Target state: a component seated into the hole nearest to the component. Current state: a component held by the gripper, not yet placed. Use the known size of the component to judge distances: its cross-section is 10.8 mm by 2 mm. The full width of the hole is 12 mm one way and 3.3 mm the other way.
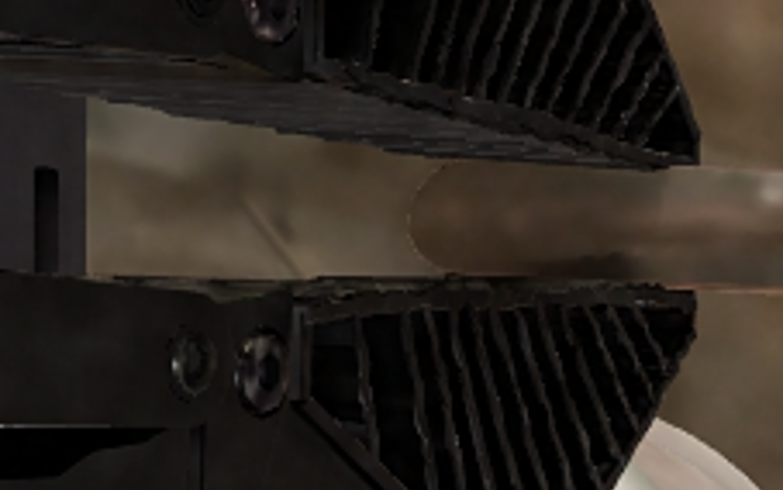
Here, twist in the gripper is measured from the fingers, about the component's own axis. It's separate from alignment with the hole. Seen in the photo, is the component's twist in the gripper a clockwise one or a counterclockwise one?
It's a clockwise twist.
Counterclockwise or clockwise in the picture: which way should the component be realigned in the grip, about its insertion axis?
counterclockwise
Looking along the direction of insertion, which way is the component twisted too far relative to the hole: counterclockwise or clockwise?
clockwise
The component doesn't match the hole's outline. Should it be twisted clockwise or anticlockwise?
anticlockwise
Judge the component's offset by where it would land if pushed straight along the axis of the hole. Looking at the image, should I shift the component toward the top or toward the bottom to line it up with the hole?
Shift it toward the bottom of the image.
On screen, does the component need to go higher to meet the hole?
No
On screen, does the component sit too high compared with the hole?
Yes
